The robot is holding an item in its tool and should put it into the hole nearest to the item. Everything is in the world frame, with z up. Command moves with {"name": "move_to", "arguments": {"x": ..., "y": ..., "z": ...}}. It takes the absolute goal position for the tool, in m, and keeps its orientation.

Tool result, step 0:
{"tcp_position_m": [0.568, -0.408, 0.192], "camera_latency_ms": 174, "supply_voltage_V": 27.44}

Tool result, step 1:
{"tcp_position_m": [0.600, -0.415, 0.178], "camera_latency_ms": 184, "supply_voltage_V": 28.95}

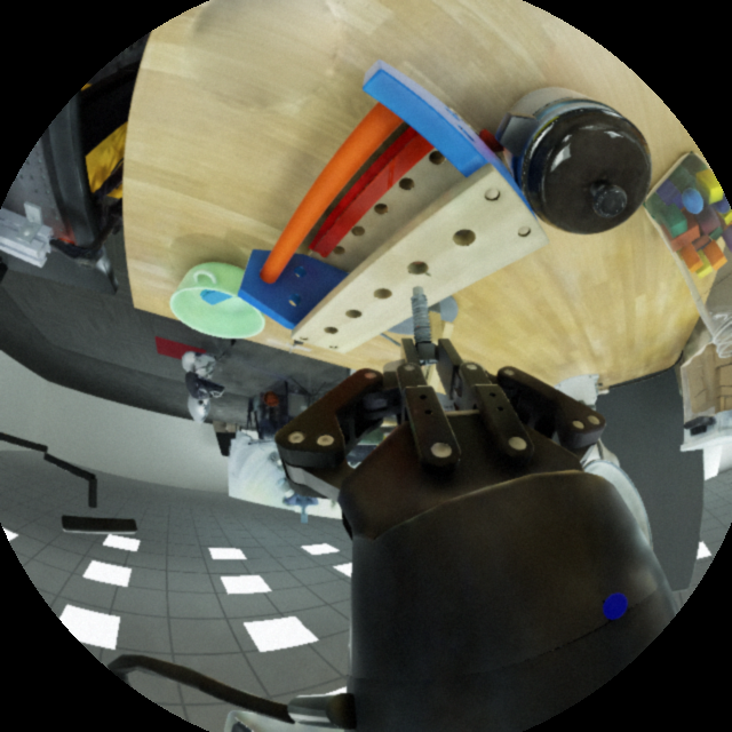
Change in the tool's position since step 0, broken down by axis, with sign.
[0.032, -0.007, -0.014]
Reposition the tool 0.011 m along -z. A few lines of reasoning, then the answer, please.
Now at [0.600, -0.415, 0.178]
Move by [0.000, 0.000, -0.011]
x: 0.600 + 0.000 = 0.600
y: -0.415 + 0.000 = -0.415
z: 0.178 - 0.011 = 0.167
So: {"name": "move_to", "arguments": {"x": 0.600, "y": -0.415, "z": 0.167}}
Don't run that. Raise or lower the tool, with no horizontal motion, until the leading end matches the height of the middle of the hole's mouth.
{"name": "move_to", "arguments": {"x": 0.600, "y": -0.415, "z": 0.164}}
